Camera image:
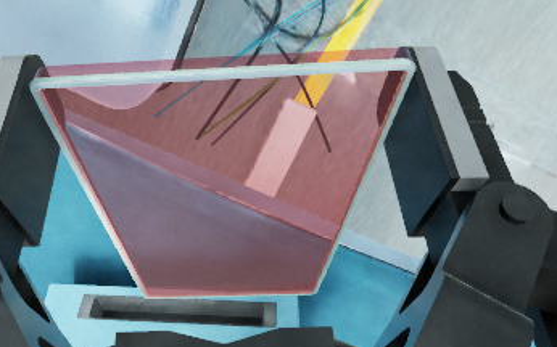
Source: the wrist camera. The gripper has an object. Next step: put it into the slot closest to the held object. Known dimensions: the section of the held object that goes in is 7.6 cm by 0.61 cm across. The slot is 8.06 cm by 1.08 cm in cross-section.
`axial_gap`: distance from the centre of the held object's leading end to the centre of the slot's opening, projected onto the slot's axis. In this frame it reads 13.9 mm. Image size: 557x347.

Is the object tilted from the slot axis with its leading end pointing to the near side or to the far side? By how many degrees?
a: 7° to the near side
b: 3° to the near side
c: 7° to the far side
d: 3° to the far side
d
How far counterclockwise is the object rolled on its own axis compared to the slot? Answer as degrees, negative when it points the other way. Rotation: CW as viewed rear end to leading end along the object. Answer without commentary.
4
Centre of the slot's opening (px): (177, 310)
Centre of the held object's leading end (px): (230, 291)
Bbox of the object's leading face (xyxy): [146, 282, 315, 300]
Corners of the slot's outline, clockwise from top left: (93, 295), (264, 303), (264, 325), (88, 317)
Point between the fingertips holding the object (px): (219, 71)
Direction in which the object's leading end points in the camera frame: [0.02, 0.55, 0.84]
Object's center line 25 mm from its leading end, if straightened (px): (230, 264)
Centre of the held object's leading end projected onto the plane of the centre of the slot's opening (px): (230, 304)
